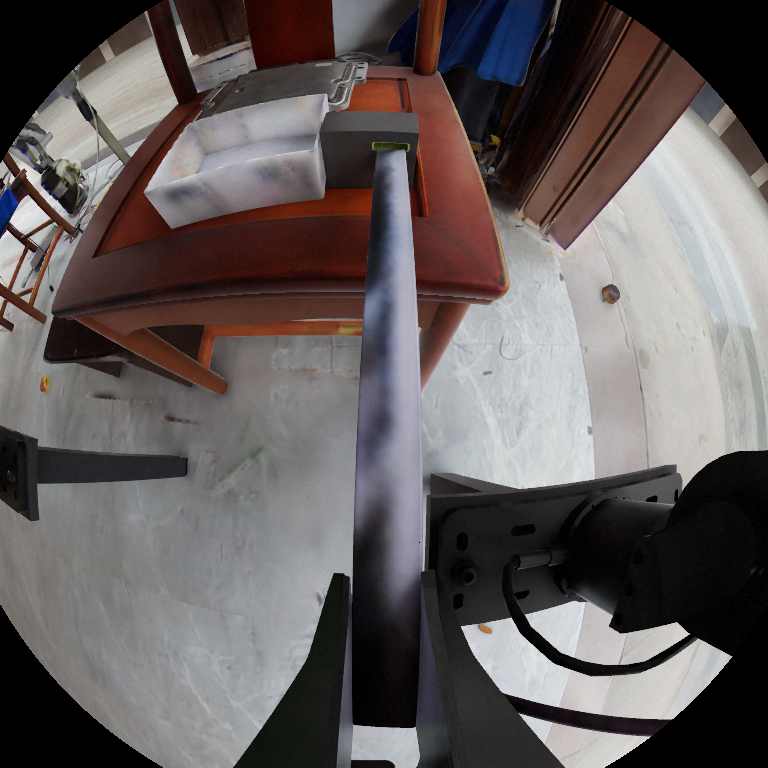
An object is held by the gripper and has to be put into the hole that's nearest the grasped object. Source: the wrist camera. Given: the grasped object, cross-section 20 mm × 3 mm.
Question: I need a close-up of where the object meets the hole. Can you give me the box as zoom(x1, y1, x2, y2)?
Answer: zoom(350, 120, 450, 220)
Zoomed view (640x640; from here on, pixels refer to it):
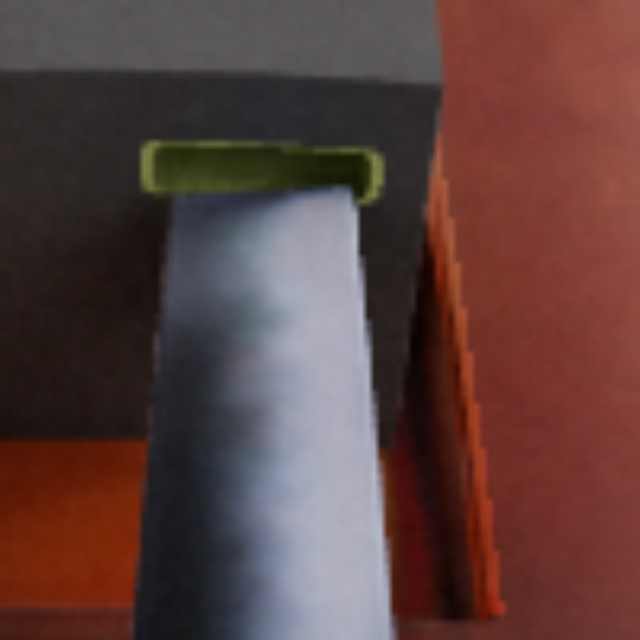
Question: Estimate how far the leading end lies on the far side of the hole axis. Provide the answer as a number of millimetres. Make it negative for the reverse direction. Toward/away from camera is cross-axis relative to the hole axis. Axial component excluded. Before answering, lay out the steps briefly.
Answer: Leading end at (261, 201), hole at (261, 170)
Gap along the axis ≈ 1.3 mm
Pushed straight in, it lands at (261, 195)
Its miss has a component of 25.0 px farther from the camera
Scale that way ≈ 6.94 px/mm
Offset = 25.0 / 6.94 = 3.6 mm
So: 3.6
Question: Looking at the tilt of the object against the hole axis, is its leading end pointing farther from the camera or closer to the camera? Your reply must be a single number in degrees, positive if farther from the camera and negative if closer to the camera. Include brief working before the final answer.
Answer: If it were straight, the object would be seen about 34° from end-on
It's seen about 23° from end-on
Its back end leans 34 - 23 = 11° closer to the camera, so its leading end points farther from the camera
So: 11
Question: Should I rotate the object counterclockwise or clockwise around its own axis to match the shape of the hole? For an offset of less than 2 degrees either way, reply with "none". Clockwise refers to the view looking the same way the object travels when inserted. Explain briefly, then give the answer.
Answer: Across its leading end, its midline runs from (170, 206) to (353, 198)
Matched to the hole, that would run from (169, 198) to (353, 206)
So it's rolled about 6° counterclockwise
So: clockwise
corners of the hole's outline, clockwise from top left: (151, 143), (373, 153), (368, 200), (151, 190)
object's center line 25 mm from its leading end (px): (261, 291)
